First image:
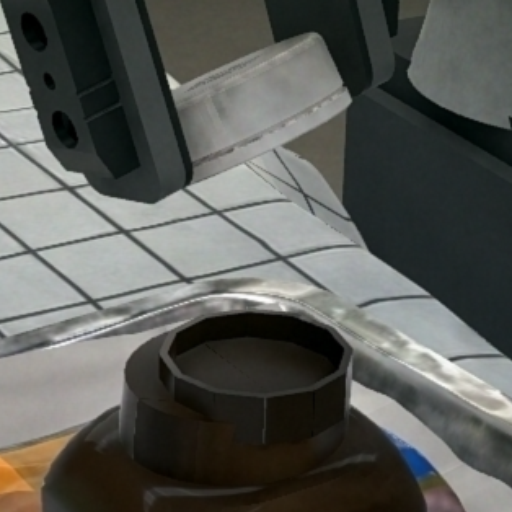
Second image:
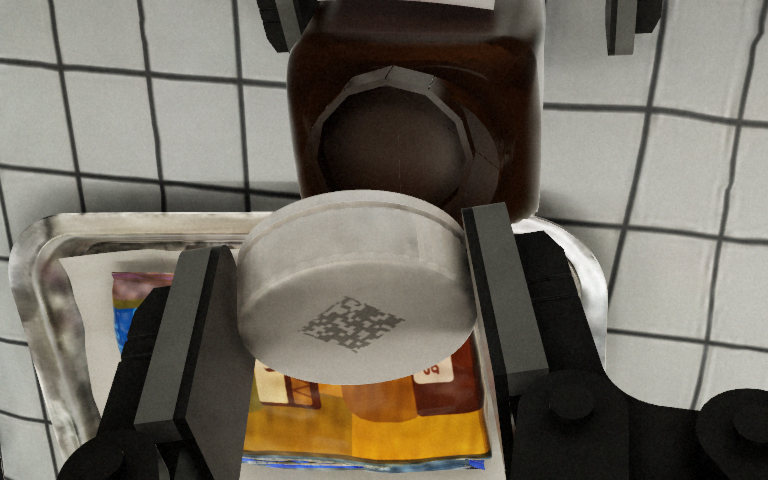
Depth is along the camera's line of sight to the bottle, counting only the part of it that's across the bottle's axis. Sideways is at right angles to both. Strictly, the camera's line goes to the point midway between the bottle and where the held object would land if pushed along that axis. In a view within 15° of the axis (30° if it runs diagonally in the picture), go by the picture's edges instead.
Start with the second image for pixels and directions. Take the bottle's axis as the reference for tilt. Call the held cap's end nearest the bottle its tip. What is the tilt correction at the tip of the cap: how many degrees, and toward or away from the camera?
20° away from the camera

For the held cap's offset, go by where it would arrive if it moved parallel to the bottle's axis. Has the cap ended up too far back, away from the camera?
Yes

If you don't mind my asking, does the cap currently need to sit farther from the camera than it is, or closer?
closer

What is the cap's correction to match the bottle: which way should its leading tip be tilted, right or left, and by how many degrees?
Right, 22 degrees

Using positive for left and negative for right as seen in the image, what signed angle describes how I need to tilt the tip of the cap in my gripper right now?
-22°
